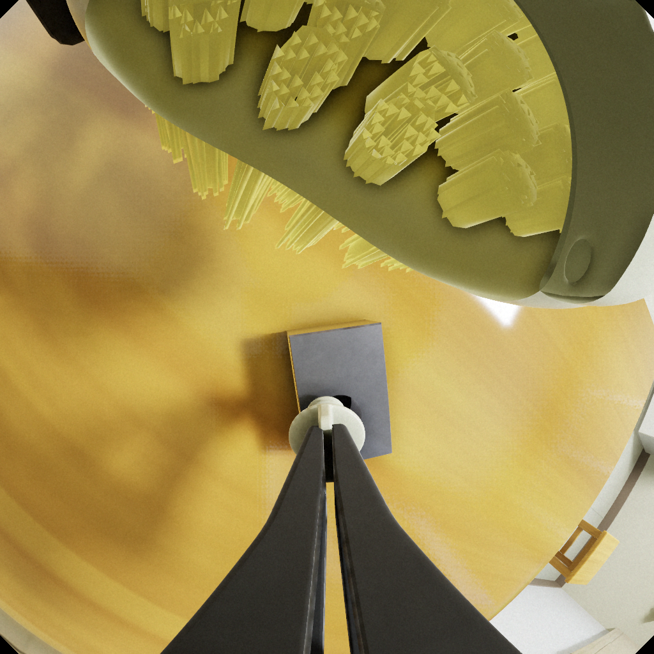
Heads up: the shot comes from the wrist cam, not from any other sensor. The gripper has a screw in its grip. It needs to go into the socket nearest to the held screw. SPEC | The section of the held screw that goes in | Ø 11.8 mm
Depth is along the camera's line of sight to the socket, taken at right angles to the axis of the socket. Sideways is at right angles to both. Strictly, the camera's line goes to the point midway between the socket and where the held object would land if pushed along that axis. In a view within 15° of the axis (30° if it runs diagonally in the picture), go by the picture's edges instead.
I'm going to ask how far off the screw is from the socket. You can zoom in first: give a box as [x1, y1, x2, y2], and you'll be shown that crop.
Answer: [260, 370, 380, 490]
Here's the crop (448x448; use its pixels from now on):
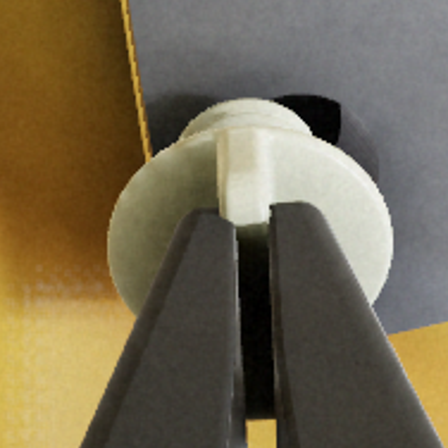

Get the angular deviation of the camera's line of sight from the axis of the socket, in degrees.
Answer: 24

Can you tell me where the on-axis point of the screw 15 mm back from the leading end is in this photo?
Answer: x=253, y=252

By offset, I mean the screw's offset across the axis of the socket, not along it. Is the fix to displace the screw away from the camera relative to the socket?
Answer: Yes

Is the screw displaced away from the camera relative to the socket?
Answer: No

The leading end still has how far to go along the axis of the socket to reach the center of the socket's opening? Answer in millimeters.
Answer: 2.8 mm

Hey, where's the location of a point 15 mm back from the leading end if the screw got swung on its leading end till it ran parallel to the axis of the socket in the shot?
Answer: x=281, y=223

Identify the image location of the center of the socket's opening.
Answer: x=295, y=175

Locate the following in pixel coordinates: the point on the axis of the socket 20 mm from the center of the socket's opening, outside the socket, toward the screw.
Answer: x=351, y=272

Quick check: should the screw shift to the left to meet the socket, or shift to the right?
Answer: It should shift to the right.

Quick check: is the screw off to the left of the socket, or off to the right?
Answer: It's off to the left.

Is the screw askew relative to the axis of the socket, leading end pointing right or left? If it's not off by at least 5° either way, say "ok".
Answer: Right

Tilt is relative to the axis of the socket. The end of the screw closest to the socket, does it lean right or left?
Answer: It leans right.

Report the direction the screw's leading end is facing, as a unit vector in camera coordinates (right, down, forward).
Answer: [-0.03, -0.22, 0.97]

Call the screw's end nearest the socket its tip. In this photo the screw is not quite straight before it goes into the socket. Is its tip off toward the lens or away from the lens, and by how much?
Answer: Toward the lens, 5°

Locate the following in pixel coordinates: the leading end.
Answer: x=247, y=153

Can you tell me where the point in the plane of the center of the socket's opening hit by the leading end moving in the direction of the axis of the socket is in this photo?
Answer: x=242, y=142
